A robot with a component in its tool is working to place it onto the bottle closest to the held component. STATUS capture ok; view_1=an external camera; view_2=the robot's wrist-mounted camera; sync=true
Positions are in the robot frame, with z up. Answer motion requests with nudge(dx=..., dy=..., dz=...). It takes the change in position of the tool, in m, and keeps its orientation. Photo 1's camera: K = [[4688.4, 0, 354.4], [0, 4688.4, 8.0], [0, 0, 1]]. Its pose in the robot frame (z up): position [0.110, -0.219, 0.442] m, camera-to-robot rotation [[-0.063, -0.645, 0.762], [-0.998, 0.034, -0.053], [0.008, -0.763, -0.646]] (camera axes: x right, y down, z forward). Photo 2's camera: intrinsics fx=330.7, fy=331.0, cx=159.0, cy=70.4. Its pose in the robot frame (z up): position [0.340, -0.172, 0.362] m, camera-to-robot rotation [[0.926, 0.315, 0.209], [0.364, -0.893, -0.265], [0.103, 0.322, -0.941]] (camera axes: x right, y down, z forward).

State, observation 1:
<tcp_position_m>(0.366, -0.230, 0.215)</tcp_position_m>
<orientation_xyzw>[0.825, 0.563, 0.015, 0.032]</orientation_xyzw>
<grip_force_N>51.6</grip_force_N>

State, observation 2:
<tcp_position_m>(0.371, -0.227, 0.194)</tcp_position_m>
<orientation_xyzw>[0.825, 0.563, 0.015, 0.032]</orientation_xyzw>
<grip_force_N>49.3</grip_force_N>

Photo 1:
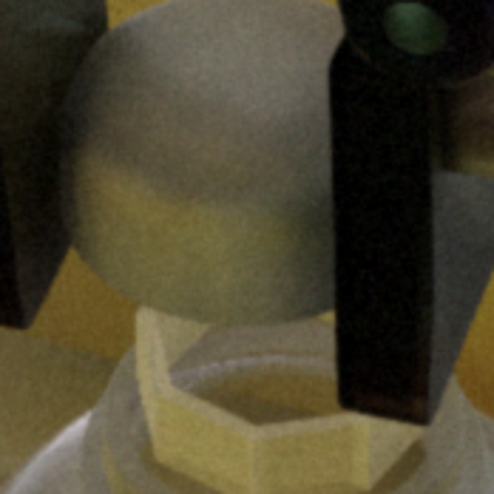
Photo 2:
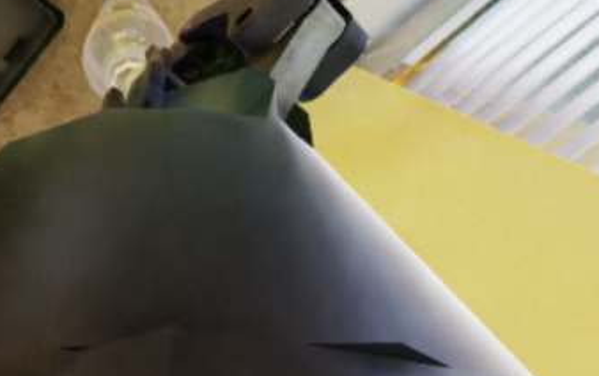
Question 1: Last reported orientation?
[0.825, 0.563, 0.015, 0.032]
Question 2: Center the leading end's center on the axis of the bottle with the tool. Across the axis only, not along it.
nudge(dx=-0.009, dy=-0.002, dz=0.000)
